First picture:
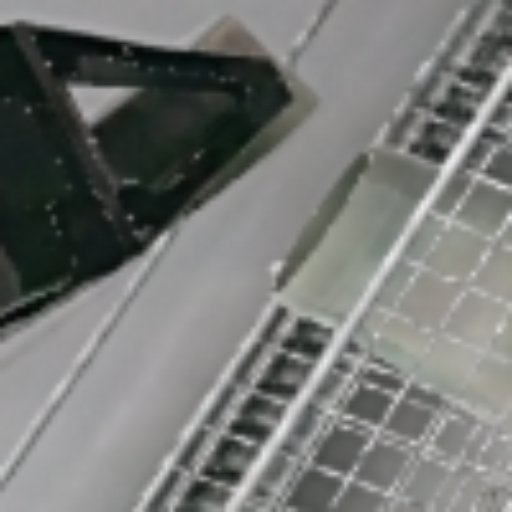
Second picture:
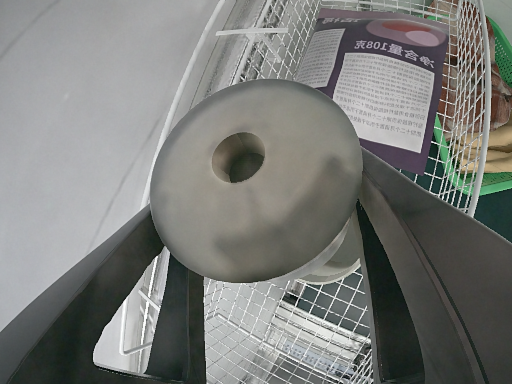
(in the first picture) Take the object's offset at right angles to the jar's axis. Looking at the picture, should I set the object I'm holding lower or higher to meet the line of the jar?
lower

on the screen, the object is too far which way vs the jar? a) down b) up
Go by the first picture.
b

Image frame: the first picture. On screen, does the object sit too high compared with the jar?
Yes

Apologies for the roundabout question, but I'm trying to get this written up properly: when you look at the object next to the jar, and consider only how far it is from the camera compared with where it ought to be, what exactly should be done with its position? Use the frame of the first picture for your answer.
Move it closer to the camera

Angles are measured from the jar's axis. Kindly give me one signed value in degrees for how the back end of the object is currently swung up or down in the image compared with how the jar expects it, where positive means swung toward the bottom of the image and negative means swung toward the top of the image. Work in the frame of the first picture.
-18°

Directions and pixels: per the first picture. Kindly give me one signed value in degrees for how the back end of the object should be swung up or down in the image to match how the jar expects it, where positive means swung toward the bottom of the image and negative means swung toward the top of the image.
+18°

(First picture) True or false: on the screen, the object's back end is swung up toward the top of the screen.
True
